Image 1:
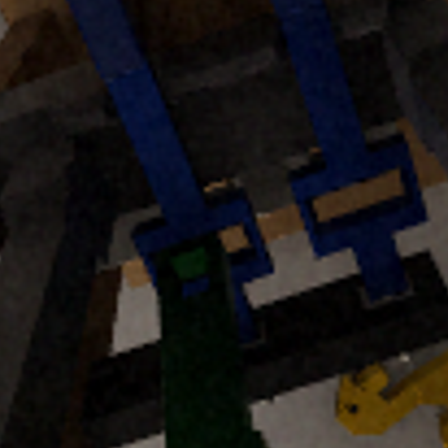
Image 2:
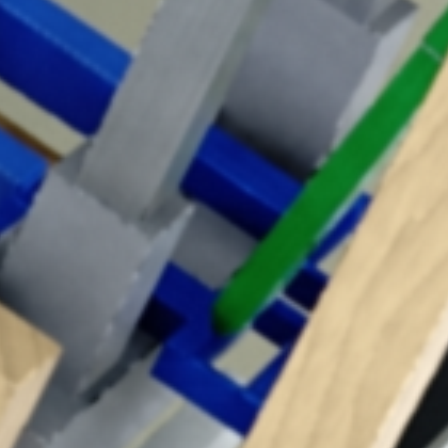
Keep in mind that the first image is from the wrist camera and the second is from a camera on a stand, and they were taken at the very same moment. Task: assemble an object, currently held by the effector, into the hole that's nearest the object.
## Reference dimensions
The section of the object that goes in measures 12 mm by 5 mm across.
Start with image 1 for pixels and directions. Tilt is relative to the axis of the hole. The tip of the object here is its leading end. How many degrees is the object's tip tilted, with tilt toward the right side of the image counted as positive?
-3°
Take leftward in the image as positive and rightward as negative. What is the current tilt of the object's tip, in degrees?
3°
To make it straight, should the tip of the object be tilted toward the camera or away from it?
The tip should be tilted 9° away from the camera.
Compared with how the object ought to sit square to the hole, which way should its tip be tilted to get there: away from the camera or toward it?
Away from the camera
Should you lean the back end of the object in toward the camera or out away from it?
toward
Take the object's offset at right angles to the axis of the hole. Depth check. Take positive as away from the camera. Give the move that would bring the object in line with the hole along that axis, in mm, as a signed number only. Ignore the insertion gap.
+3
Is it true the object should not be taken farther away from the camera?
No
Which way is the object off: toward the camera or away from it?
Toward the camera, 3 mm.
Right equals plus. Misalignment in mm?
-2 mm
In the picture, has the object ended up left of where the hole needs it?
Yes
